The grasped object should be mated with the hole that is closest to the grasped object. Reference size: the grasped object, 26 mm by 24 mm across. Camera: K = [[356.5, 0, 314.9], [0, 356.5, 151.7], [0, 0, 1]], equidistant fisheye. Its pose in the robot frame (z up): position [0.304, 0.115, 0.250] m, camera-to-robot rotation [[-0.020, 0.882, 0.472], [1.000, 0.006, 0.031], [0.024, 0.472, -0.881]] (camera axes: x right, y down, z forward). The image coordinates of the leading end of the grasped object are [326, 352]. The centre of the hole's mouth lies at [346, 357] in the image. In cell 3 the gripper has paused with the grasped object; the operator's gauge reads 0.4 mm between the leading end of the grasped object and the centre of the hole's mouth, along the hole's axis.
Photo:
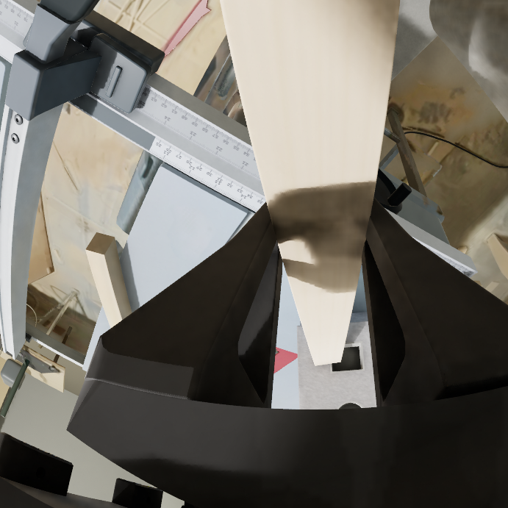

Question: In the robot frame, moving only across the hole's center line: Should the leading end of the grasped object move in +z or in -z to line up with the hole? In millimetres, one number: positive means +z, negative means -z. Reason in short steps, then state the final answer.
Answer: Move right ≈ 20.2 mm, along [-0.06, 1.00, 0.04]
Move down in the image ≈ 5.3 mm, along [0.37, -0.02, 0.93]
z: 20.2 × 0.04 + 5.3 × 0.93 = 5.7 mm
Final answer: 5.7

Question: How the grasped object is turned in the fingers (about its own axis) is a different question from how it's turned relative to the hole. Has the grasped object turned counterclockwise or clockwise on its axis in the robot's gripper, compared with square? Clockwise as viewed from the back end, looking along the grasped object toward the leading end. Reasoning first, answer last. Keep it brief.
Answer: Across its leading end, its midline runs from [313, 354] to [339, 350]
Square in the fingers, that would run from [312, 352] to [339, 352]
So it's rolled about 8° counterclockwise
Final answer: counterclockwise

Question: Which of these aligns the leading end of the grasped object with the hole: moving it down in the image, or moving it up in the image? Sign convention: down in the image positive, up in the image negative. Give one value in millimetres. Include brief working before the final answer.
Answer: Leading end at [326, 352], hole at [346, 357]
Gap along the axis ≈ 0.4 mm
Pushed straight in, it lands at [326, 352]
Its miss has a component of 5.0 px up in the image
Scale that way ≈ 0.95 px/mm
Offset = 5.0 / 0.95 = 5.3 mm
Final answer: 5.3

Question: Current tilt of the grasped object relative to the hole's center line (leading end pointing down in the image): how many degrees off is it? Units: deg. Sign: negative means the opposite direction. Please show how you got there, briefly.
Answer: Leading end at [326, 352]
50 mm back along its center line: [325, 344]
If it were straight, that would be at [324, 345]
The difference has a component of 1.0 px up in the image
At about 1.09 px/mm, that's 1.0 / 1.09 = 0.9 mm
Its back end leans asin(0.9 / 50) = 1° that way, so its leading end points down in the image
Final answer: 1

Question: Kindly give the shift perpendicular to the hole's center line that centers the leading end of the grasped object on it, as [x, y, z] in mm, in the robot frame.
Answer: [0.6, 20.1, 5.7]

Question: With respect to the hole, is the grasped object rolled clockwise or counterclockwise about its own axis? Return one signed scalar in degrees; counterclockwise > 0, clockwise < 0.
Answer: 6

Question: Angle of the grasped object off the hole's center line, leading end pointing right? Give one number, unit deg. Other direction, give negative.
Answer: -1

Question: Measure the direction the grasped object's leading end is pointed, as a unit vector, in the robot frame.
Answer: [0.94, 0.06, -0.35]

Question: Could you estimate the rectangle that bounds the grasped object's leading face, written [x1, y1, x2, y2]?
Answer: [311, 339, 341, 365]

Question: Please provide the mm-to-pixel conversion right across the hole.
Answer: 1.0

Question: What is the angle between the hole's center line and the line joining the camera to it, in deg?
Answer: 8 degrees

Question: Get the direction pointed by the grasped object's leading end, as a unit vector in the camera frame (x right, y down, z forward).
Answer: [0.04, 0.66, 0.75]
